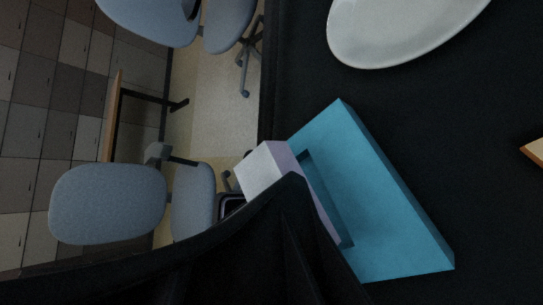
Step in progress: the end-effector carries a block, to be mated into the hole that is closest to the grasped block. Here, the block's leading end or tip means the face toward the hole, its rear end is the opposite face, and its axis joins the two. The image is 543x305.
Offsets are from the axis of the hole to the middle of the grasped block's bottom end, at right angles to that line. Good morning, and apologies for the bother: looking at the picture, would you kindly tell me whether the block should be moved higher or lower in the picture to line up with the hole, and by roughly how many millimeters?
Lower, by 4.3 mm
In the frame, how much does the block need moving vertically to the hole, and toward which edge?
4.3 mm, toward the bottom edge
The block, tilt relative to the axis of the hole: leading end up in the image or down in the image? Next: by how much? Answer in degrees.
up, 9°
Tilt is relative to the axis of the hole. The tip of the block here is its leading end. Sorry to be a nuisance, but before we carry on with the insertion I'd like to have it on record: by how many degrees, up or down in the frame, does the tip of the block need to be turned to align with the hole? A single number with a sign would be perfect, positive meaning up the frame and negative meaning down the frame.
-9°
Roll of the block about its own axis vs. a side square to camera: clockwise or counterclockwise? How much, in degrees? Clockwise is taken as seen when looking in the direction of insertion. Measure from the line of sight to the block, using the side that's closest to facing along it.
counterclockwise, 6°
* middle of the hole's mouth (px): (308, 201)
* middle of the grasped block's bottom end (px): (292, 197)
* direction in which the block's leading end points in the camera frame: [0.63, -0.03, 0.78]
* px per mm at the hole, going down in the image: 1.4
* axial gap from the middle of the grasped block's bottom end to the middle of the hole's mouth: 16.8 mm
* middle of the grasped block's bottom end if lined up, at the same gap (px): (294, 203)
